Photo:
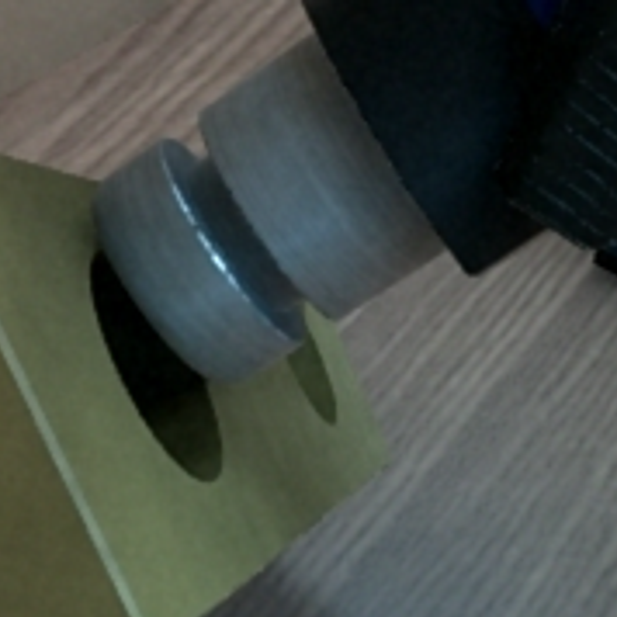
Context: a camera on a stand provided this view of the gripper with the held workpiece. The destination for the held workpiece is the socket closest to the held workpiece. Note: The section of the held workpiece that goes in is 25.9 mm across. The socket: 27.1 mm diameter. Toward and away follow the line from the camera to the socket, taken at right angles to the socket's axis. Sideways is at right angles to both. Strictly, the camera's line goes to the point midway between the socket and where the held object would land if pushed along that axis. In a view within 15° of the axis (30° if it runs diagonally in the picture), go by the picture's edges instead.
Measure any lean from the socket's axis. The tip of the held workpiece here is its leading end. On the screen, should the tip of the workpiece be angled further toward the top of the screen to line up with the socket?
Yes
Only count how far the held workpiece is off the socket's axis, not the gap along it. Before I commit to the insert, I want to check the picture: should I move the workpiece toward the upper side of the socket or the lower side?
Move it toward the lower side in the picture.
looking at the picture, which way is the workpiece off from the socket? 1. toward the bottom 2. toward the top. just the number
2
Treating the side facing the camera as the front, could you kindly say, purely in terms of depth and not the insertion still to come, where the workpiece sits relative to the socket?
Behind it
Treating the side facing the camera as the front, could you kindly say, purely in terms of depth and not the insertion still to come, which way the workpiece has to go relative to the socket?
Toward the front
